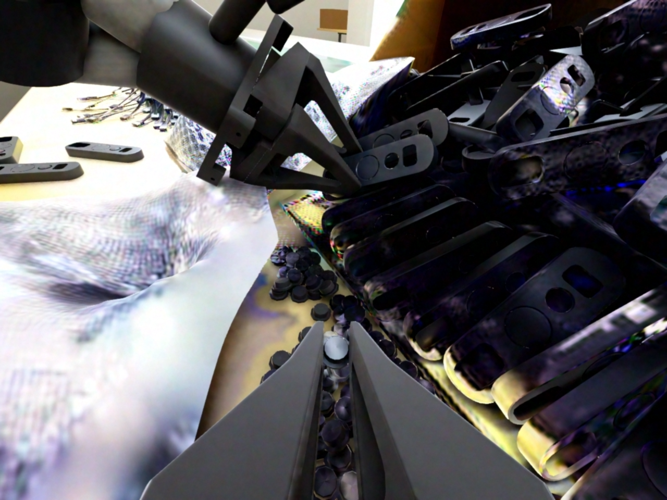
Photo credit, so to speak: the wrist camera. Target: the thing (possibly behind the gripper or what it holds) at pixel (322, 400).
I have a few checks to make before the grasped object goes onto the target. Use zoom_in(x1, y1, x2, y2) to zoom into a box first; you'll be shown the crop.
zoom_in(250, 320, 380, 450)
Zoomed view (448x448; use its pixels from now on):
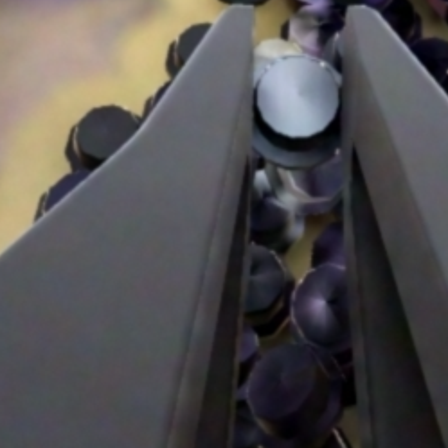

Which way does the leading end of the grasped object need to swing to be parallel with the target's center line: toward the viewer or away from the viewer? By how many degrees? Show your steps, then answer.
If it were straight, the grasped object would be seen about 33° from end-on
It's seen about 20° from end-on
Its rear end leans 33 - 20 = 13° toward the viewer, so its leading end points away from the viewer
So: toward, 13 deg

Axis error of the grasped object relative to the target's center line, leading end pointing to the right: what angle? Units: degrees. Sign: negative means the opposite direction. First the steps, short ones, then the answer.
Leading end at (296, 112)
10 mm back along its center line: (299, 78)
If it were straight, that would be at (300, 59)
The difference has a component of 0.0 px to the right
At about 9.24 px/mm, that's 0.0 / 9.24 = 0.0 mm
Its rear end leans asin(0.0 / 10) = 0° that way
So: 0

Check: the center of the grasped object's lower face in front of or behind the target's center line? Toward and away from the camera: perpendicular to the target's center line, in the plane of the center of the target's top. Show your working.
Leading end at (296, 112), target at (249, 276)
Gap along the axis ≈ 35.3 mm
Pushed straight on, it lands at (282, 260)
Its miss has a component of 18.2 px away from the viewer
Scale that way ≈ 7.42 px/mm
Offset = 18.2 / 7.42 = 2.5 mm
So: behind

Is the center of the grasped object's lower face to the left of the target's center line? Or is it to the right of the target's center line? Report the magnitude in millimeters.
right, 4.3 mm

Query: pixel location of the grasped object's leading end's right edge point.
(353, 116)

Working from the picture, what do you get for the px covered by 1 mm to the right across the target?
7.4

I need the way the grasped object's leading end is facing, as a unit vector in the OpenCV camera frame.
[-0.03, 0.63, 0.77]

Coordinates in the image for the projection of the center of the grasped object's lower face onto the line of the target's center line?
(257, 128)
